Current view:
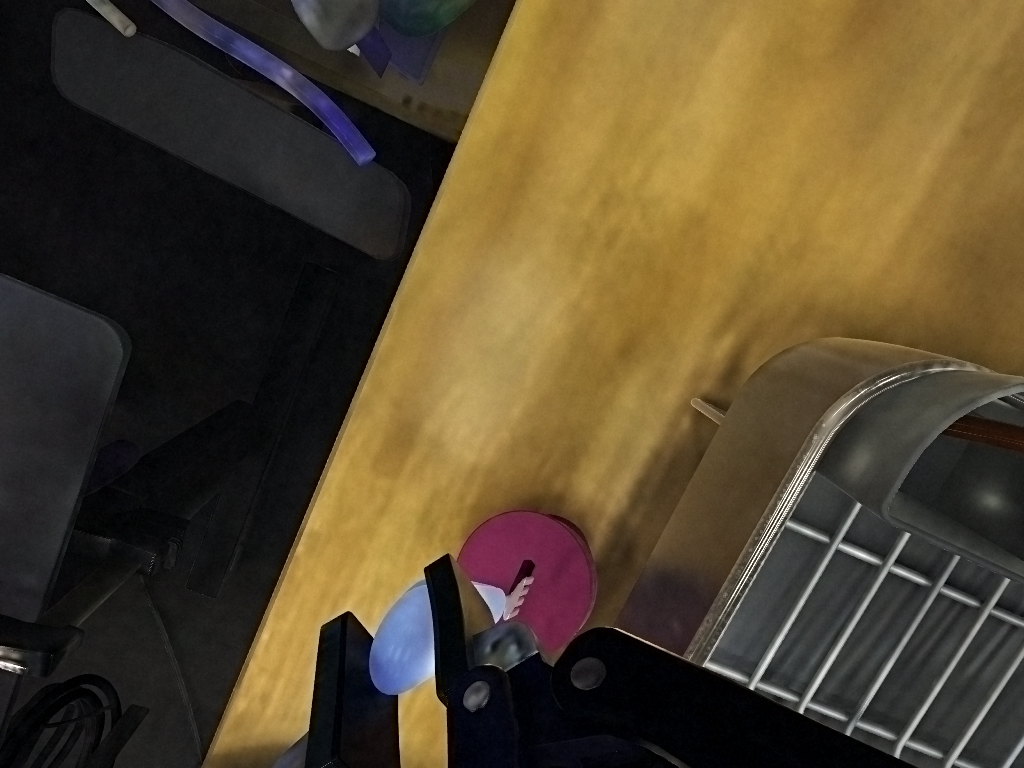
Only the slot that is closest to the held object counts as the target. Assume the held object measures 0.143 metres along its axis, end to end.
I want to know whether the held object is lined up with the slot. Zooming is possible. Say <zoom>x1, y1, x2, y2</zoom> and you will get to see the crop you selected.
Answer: <zoom>450, 530, 580, 660</zoom>
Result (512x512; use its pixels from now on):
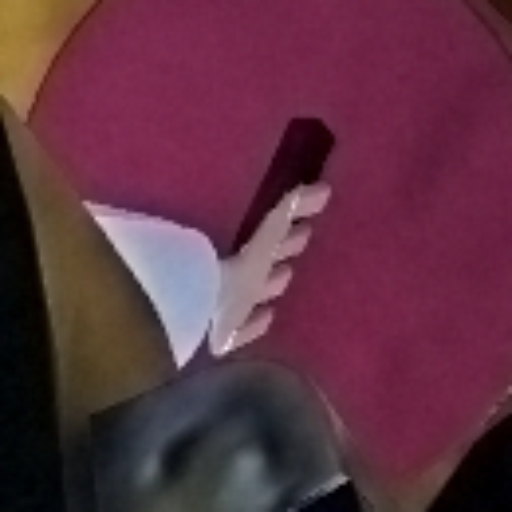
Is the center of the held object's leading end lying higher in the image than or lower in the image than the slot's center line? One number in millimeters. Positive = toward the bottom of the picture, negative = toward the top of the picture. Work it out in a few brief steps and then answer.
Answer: Leading end at (292, 257), slot at (277, 205)
Gap along the axis ≈ 28.0 mm
Pushed straight in, it lands at (336, 244)
Its miss has a component of 38.2 px toward the bottom of the picture
Scale that way ≈ 8.61 px/mm
Offset = 38.2 / 8.61 = 4.4 mm
=> 4.4
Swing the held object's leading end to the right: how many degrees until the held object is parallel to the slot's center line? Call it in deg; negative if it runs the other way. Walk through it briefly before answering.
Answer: Leading end at (292, 257)
50 mm back along its center line: (183, 298)
If it were straight, that would be at (187, 288)
The difference has a component of 3.0 px to the left
At about 10.78 px/mm, that's 3.0 / 10.78 = 0.3 mm
Its rear end leans asin(0.3 / 50) = 0° that way
=> 0
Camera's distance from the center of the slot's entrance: 29.7 cm
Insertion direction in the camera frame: [0.21, 0.29, 0.93]
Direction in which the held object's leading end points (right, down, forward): [0.22, 0.27, 0.94]
